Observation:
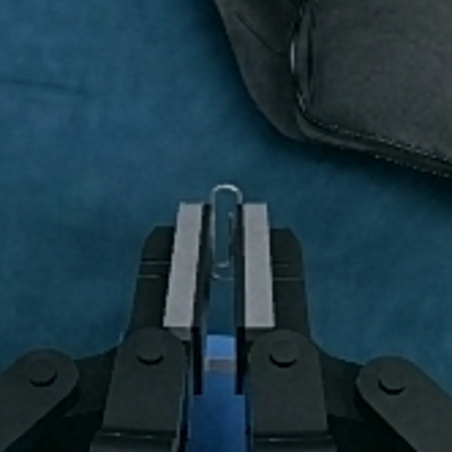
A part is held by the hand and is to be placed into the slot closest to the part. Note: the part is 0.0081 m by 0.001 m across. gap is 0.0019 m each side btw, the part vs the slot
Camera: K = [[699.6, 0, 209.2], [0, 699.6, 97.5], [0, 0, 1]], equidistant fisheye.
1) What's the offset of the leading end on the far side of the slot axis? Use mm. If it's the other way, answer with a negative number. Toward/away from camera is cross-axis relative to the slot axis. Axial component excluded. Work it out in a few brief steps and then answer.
Leading end at (223, 281), slot at (228, 365)
Gap along the axis ≈ 28.1 mm
Pushed straight in, it lands at (220, 369)
Its miss has a component of 4.5 px towards the camera
Scale that way ≈ 2.37 px/mm
Offset = 4.5 / 2.37 = 1.9 mm
=> -1.9

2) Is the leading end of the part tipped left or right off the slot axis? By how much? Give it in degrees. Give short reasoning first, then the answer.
Leading end at (223, 281)
30 mm back along its center line: (224, 185)
If it were straight, that would be at (227, 167)
The difference has a component of 2.2 px left
At about 4.56 px/mm, that's 2.2 / 4.56 = 0.5 mm
Its rear end leans asin(0.5 / 30) = 1° that way, so its leading end points right
=> 1 deg right

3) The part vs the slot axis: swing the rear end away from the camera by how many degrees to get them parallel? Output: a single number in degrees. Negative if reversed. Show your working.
If it were straight, the part would be seen about 57° from end-on
It's seen about 43° from end-on
Its rear end leans 57 - 43 = 14° towards the camera, so its leading end points away from the camera
=> +14
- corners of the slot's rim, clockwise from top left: (207, 358), (251, 360), (250, 371), (205, 369)
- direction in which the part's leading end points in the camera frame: [0.01, 0.85, 0.52]
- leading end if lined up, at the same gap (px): (232, 277)
